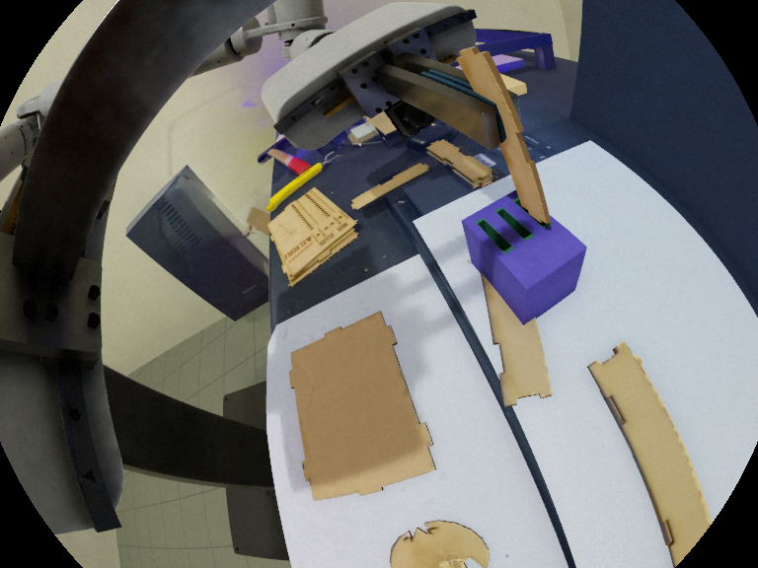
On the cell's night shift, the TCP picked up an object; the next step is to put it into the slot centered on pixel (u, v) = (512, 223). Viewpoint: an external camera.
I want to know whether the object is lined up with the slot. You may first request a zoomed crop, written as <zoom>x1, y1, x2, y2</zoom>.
<zoom>430, 60, 670, 300</zoom>
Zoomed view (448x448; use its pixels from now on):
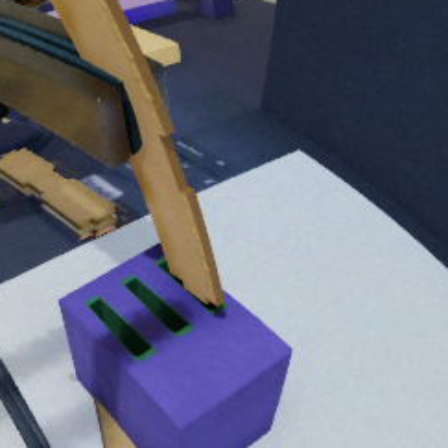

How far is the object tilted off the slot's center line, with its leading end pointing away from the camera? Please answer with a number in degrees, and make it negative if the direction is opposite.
-4

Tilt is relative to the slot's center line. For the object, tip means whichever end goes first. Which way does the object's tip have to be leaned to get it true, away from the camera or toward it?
Away

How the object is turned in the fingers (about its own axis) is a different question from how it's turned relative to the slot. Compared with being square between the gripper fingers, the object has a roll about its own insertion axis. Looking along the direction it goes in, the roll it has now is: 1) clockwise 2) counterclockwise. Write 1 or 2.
1

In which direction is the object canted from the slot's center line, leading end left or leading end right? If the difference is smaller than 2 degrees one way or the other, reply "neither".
right

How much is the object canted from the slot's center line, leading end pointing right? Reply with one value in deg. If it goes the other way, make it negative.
+13

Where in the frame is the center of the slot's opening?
[154, 304]

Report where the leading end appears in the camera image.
[198, 293]

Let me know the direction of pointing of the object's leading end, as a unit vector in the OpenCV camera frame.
[0.55, 0.60, 0.58]

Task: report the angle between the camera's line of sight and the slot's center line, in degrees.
45 degrees

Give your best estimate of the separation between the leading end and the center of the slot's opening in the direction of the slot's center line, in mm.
3.2 mm

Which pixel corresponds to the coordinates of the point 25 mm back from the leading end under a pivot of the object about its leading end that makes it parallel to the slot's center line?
[197, 215]

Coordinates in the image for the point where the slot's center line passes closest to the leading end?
[153, 295]

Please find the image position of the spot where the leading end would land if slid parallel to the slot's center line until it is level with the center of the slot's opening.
[198, 302]

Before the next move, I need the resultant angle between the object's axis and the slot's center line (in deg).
13 degrees

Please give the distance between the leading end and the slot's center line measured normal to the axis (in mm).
12.3 mm
